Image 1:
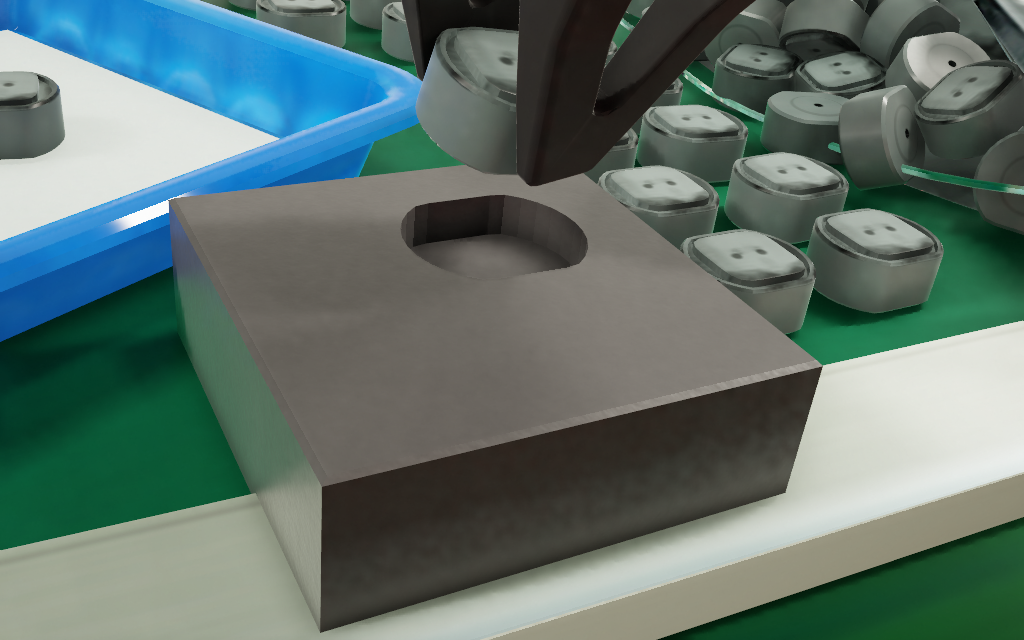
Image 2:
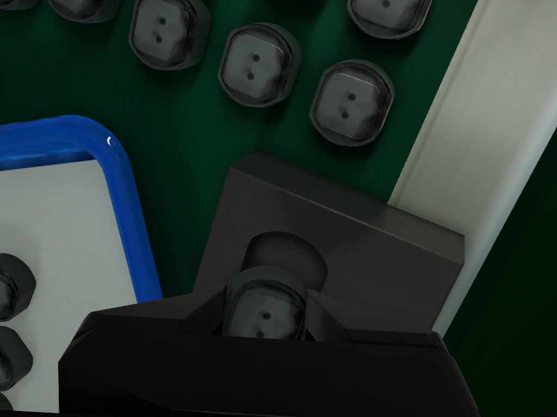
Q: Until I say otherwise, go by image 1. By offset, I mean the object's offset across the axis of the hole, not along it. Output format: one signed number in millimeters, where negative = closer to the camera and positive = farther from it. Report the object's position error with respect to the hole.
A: -1.3

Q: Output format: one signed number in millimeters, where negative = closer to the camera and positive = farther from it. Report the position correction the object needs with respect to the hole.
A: 1.3

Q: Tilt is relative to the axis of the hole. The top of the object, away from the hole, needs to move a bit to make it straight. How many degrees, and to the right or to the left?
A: 13.9° to the left

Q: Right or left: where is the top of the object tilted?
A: right

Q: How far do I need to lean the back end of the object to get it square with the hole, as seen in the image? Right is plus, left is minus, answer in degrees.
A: -13.9°

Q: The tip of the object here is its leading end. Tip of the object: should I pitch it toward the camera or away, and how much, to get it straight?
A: Toward, 7.9°

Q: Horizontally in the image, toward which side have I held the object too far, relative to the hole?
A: The left.
